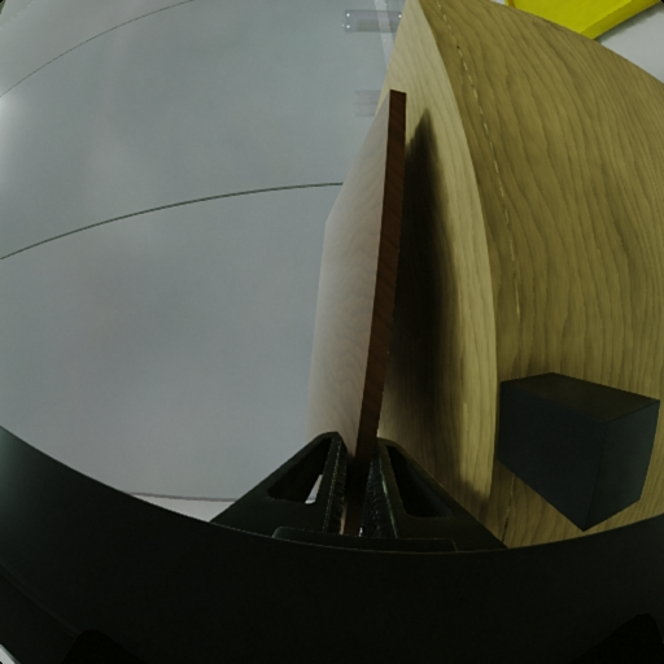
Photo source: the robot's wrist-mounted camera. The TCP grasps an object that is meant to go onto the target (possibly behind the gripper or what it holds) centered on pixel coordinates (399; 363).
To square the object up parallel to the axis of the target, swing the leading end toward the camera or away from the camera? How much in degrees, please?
8° toward
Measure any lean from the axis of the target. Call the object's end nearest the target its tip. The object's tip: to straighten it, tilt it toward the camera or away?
Toward, by 8°.
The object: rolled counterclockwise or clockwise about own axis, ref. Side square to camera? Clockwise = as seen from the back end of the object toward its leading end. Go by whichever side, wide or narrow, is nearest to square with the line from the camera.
clockwise
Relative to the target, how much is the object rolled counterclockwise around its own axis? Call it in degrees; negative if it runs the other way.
-1
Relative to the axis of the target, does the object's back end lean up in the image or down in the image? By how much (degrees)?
10° up
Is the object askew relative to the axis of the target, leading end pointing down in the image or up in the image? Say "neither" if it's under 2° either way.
down
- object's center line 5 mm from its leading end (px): (327, 336)
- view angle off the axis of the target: 77°
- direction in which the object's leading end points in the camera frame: [0.99, 0.10, 0.14]
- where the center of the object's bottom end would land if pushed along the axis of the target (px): (397, 332)
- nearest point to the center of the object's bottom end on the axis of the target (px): (341, 369)
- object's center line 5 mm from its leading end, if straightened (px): (327, 338)
